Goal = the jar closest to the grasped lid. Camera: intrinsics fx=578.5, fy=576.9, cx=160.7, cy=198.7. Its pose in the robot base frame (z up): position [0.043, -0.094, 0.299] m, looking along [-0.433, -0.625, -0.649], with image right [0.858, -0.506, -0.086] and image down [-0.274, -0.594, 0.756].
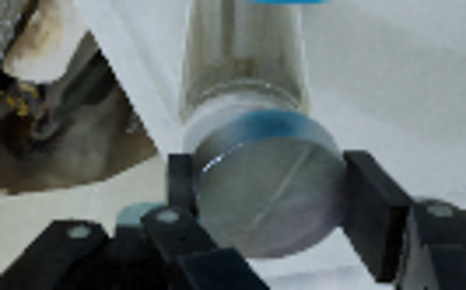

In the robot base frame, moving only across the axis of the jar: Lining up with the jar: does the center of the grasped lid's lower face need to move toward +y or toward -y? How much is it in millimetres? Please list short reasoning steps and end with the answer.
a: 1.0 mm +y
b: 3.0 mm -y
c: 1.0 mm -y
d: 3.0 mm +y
Move to the right ≈ -5.6 mm, along [0.92, -0.39, 0.00]
Move further from the camera ≈ -0.9 mm, along [-0.39, -0.92, 0.00]
y: -5.6 × -0.39 + -0.9 × -0.92 = 3.0 mm
Answer: d
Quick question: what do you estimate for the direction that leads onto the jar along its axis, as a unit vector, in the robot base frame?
[0.00, 0.00, -1.00]
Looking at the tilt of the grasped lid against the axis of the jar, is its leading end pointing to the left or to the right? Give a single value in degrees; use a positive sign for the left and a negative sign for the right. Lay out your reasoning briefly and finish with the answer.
Leading end at (262, 174)
10 mm back along its center line: (268, 195)
If it were straight, that would be at (263, 200)
The difference has a component of 4.4 px to the right
At about 3.63 px/mm, that's 4.4 / 3.63 = 1.2 mm
Its rear end leans asin(1.2 / 10) = 7° that way, so its leading end points to the left
Answer: 7
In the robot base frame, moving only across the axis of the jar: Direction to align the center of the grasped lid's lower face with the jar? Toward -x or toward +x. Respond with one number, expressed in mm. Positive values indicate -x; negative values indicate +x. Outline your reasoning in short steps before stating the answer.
Move to the right ≈ -5.6 mm, along [0.92, -0.39, 0.00]
Move further from the camera ≈ -0.9 mm, along [-0.39, -0.92, 0.00]
x: -5.6 × 0.92 + -0.9 × -0.39 = -4.8 mm
Answer: 4.8
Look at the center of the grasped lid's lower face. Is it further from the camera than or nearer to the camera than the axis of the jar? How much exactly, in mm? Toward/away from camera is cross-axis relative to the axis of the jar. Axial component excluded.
Further, 0.9 mm
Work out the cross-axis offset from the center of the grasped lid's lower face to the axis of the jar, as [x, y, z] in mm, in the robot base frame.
[-4.8, 3.0, 0.0]
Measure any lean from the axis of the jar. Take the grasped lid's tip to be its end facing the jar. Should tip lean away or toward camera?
toward
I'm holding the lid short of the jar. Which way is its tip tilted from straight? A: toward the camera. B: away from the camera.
B
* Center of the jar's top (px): (243, 153)
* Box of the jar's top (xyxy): [180, 104, 308, 194]
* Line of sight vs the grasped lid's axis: 38°
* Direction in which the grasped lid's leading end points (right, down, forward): [-0.02, -0.64, 0.77]
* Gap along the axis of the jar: 8.2 mm
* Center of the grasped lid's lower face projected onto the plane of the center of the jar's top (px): (262, 154)
